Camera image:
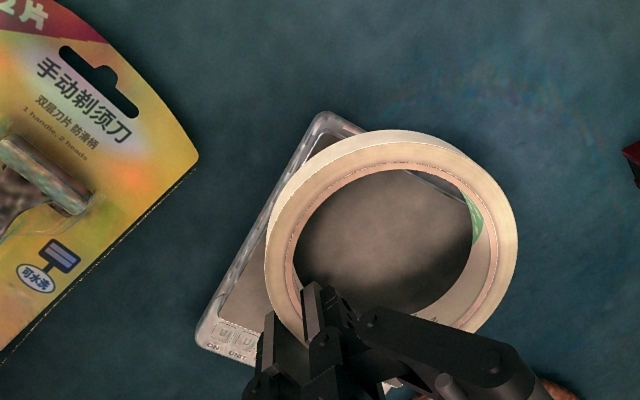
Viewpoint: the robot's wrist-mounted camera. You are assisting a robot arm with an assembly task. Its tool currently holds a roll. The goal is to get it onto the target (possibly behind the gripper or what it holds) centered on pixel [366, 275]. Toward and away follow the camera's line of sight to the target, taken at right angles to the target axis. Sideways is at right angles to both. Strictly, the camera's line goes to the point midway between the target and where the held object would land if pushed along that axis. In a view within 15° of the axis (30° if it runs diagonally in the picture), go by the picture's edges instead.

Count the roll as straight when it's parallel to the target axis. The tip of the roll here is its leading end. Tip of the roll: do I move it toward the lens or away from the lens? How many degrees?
Toward the lens, 2°
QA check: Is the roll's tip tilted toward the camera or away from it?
The tip is tilted 2° away from the camera.
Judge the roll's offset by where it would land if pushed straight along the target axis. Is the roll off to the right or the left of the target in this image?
The right
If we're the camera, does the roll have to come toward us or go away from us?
away from us
